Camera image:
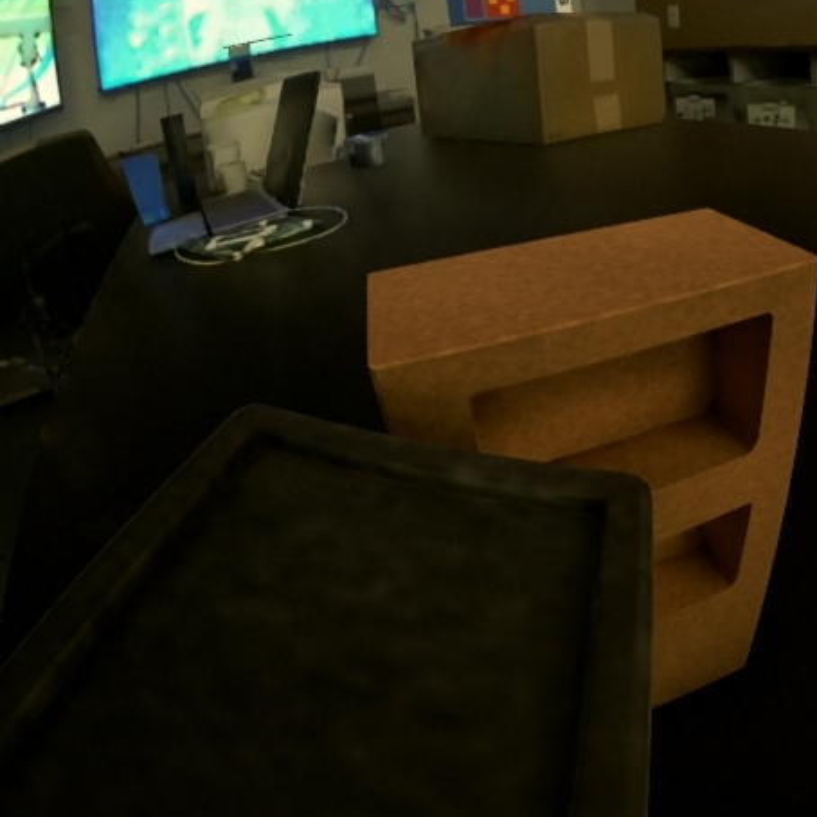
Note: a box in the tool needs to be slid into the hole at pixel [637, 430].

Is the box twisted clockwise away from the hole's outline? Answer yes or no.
Yes
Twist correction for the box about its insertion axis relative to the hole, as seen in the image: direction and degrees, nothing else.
counterclockwise 10°
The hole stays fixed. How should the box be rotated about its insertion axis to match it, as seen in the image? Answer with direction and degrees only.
counterclockwise 10 degrees
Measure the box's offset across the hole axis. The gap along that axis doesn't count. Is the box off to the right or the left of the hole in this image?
The left
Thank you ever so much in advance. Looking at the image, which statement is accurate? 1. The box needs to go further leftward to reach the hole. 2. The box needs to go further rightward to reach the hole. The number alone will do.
2
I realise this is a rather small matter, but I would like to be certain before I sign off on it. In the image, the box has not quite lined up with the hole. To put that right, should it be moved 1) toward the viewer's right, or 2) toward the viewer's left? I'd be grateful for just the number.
1
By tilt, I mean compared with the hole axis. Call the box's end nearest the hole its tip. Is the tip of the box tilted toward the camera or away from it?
away
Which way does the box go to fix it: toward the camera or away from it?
Away from the camera, 12 mm.
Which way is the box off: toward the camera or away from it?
Toward the camera, 12 mm.
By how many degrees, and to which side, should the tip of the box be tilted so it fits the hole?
24° to the left
